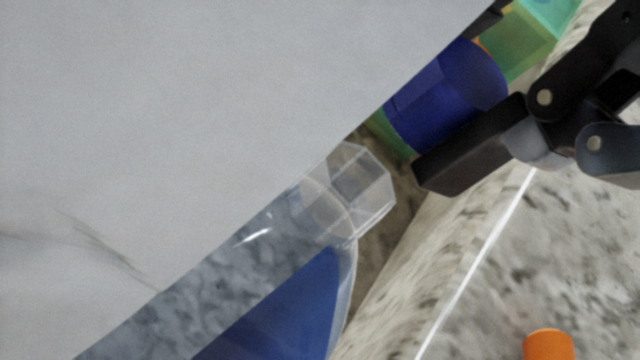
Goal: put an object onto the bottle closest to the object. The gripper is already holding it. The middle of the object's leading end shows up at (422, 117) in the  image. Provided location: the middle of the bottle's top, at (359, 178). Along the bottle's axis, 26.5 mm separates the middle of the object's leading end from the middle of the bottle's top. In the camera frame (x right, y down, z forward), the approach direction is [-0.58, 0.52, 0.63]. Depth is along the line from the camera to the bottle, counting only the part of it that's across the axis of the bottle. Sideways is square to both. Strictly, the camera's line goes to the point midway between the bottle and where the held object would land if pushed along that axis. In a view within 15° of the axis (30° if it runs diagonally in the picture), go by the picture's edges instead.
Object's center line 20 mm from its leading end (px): (469, 76)
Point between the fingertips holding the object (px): (400, 125)
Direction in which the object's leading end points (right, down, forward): [-0.61, 0.53, 0.59]
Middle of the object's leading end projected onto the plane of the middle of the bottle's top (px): (364, 168)
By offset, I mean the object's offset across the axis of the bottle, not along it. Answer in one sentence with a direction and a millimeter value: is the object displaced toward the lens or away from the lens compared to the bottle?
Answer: It is displaced 5.1 mm away from the lens.
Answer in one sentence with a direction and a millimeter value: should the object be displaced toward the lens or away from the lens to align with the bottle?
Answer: It should be displaced 5.1 mm toward the lens.
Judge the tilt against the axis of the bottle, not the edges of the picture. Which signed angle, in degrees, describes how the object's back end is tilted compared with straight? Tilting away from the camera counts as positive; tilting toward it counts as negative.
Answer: +2.5°
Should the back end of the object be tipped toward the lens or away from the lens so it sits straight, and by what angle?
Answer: Toward the lens, 2.5°
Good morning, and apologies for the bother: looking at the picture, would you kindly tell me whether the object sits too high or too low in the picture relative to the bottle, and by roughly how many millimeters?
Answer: Too high, by 1.2 mm
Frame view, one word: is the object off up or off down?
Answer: up
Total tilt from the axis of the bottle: 2.6°
